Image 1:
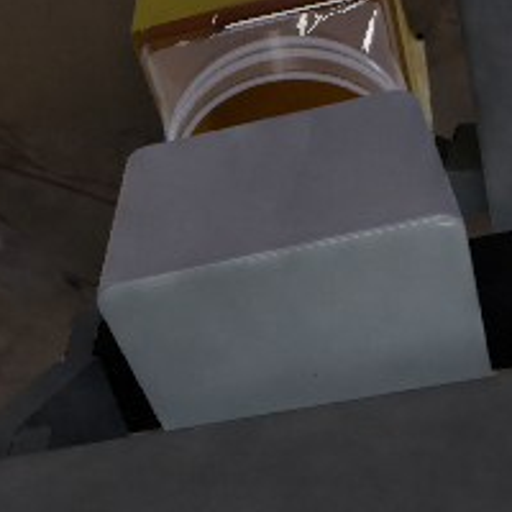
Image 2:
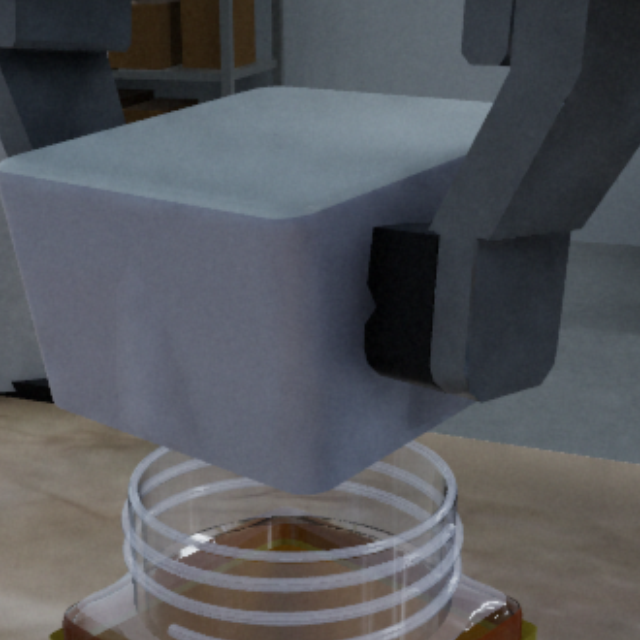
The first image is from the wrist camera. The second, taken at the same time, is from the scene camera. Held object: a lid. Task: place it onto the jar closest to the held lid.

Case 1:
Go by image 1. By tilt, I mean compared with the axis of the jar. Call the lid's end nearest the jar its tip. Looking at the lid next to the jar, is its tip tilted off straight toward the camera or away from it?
Its tip is tilted off toward the camera.
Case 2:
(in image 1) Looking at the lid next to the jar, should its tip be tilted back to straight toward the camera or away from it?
Its tip should be tilted back away from the camera.
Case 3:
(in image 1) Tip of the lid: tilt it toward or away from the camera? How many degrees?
Away, 5°
